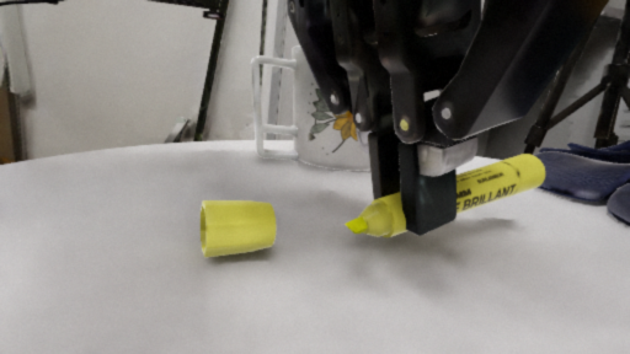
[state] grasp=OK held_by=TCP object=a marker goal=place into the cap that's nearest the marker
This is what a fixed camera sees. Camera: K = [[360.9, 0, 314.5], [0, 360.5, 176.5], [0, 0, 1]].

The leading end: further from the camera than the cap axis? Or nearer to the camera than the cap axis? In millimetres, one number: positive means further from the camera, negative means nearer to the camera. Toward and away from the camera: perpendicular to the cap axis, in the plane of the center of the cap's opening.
-6
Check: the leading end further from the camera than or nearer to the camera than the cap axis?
Nearer
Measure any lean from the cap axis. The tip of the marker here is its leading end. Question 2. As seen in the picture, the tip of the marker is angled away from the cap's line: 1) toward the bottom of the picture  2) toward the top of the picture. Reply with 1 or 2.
1
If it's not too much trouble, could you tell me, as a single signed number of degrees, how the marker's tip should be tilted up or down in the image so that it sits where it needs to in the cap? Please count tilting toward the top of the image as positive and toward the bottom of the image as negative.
+12°
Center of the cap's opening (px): (269, 224)
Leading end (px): (347, 228)
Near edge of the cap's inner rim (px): (275, 223)
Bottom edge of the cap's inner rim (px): (270, 245)
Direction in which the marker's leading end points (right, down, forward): [-0.88, 0.21, -0.42]
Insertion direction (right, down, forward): [-0.91, 0.01, -0.41]
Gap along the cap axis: 29 mm
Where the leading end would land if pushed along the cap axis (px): (274, 233)
